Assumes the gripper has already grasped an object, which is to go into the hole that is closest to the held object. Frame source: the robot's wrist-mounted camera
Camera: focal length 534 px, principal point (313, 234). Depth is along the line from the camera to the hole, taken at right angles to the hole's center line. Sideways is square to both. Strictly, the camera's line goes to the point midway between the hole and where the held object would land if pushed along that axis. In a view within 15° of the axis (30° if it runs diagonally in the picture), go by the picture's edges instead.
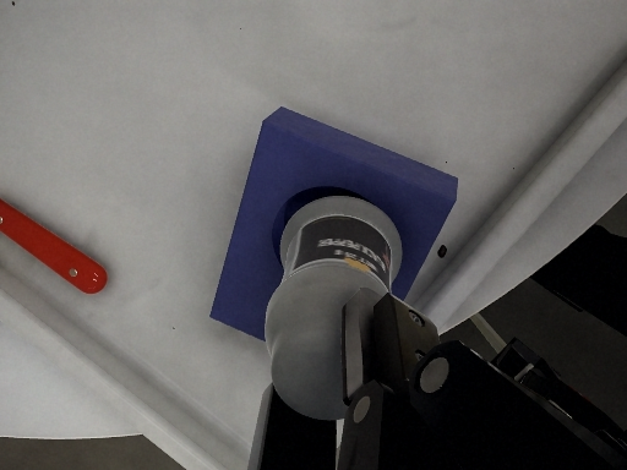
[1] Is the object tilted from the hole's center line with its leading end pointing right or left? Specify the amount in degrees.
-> Left, 8°
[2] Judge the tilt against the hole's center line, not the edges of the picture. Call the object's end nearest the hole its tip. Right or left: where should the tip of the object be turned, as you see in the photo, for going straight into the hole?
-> right
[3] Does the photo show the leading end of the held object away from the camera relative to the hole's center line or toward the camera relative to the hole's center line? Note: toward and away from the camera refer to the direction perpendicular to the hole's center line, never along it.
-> Toward
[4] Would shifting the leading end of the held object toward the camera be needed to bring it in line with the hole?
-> No
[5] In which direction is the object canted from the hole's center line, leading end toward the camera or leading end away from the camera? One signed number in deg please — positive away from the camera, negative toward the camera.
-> 5
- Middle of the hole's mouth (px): (332, 245)
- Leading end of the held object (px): (340, 250)
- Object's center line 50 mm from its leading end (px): (330, 333)
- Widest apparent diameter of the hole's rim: 127 px
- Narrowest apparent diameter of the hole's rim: 108 px
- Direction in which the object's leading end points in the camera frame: [0.10, -0.45, 0.89]
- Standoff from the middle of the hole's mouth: 9.6 mm
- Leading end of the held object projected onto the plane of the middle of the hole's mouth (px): (346, 238)
